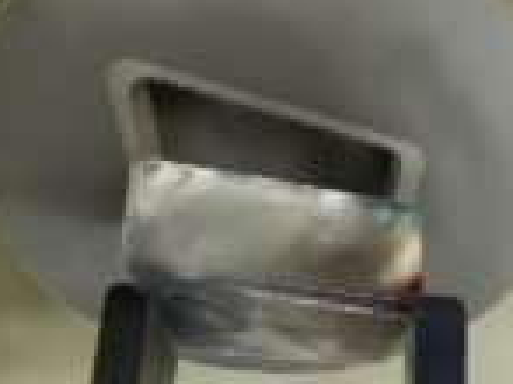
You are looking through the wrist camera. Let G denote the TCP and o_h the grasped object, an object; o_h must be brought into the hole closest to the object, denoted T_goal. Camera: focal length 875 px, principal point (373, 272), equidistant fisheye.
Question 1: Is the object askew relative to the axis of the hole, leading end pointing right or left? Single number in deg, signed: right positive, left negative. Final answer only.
-4
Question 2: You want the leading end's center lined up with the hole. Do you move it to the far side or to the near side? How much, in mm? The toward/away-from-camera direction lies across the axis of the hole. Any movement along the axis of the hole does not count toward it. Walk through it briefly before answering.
Leading end at (276, 225), hole at (261, 190)
Gap along the axis ≈ 8.0 mm
Pushed straight in, it lands at (279, 190)
Its miss has a component of 2.4 px to the near side
Scale that way ≈ 4.75 px/mm
Offset = 2.4 / 4.75 = 0.5 mm
Answer: 0.5 mm to the far side
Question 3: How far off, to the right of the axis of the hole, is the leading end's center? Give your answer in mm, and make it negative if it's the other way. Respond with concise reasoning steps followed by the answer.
Leading end at (276, 225), hole at (261, 190)
Gap along the axis ≈ 8.0 mm
Pushed straight in, it lands at (279, 190)
Its miss has a component of 18.2 px right
Scale that way ≈ 6.38 px/mm
Offset = 18.2 / 6.38 = 2.9 mm
Answer: 2.9
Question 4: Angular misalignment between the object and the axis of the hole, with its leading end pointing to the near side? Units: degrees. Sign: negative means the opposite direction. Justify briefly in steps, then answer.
Leading end at (276, 225)
10 mm back along its center line: (273, 287)
If it were straight, that would be at (271, 274)
The difference has a component of 15.2 px to the far side
At about 4.68 px/mm, that's 15.2 / 4.68 = 3.2 mm
Its back end leans asin(3.2 / 10) = 19° that way, so its leading end points to the near side
Answer: 19
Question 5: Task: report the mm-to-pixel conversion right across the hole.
6.4
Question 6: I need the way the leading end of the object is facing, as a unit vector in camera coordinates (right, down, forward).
[-0.01, -0.92, 0.40]
